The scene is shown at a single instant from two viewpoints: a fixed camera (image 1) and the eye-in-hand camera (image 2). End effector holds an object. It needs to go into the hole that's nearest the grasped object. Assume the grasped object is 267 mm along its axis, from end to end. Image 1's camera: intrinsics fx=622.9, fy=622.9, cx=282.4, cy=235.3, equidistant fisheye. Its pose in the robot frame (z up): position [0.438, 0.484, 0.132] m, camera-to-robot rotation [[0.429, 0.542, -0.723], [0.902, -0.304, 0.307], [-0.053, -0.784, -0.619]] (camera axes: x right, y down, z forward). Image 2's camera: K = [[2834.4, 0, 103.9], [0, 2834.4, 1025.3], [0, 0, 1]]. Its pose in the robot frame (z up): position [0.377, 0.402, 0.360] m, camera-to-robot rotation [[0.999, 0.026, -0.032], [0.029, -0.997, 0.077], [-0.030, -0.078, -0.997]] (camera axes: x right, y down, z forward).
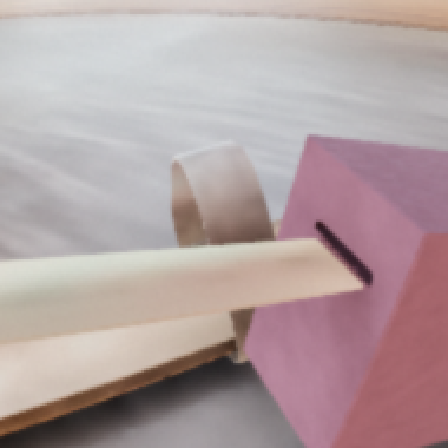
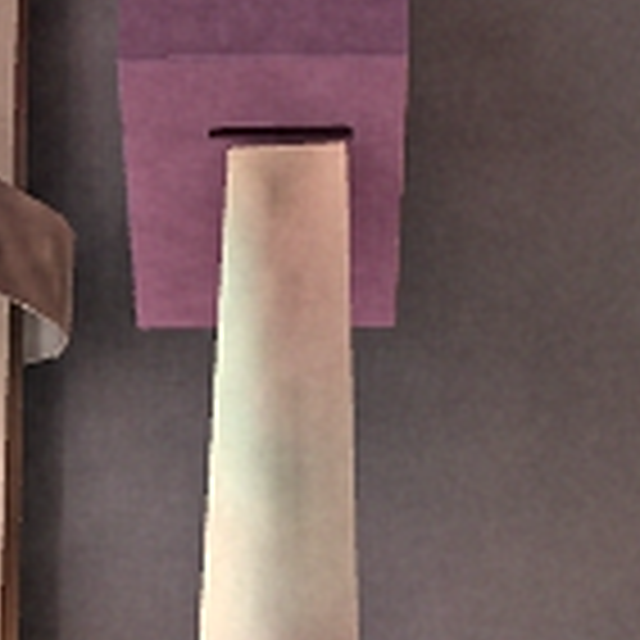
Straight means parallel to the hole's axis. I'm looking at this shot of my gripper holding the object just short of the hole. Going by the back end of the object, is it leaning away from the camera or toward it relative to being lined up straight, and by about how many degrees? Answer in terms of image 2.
Away from the camera, 5°

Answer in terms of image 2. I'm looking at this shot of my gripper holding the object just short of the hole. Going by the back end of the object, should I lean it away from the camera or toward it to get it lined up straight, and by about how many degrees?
Toward the camera, 5°

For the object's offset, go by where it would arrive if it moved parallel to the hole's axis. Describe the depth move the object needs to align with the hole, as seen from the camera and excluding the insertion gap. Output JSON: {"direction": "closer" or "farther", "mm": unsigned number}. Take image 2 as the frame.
{"direction": "closer", "mm": 1.5}

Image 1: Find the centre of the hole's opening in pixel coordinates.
(342, 249)

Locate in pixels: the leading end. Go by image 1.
(338, 261)

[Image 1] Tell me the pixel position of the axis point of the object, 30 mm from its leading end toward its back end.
(114, 287)

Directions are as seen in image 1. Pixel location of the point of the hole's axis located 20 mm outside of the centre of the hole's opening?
(204, 250)

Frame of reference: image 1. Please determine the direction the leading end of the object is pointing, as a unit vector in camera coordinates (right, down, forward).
[0.88, -0.08, 0.47]

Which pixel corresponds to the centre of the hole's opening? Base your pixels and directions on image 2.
(280, 131)

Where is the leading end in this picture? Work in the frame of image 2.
(287, 146)

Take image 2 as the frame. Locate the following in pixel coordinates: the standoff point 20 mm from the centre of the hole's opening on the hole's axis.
(278, 285)

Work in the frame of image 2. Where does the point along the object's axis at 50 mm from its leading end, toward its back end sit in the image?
(284, 576)

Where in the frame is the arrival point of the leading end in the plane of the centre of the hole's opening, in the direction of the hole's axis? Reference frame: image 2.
(287, 142)

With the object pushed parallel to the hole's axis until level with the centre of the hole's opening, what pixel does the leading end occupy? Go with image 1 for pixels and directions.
(341, 261)

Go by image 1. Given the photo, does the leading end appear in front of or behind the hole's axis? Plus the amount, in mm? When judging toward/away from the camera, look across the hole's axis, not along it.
behind, 0.3 mm

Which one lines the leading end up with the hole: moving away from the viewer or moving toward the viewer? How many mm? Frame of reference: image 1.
toward, 0.3 mm

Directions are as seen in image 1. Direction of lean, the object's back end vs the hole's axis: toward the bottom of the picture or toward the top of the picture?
down

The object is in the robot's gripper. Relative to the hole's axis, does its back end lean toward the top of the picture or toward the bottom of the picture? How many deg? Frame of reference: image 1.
down, 5 degrees

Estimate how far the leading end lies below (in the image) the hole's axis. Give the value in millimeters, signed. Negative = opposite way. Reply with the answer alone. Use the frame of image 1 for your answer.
1.6
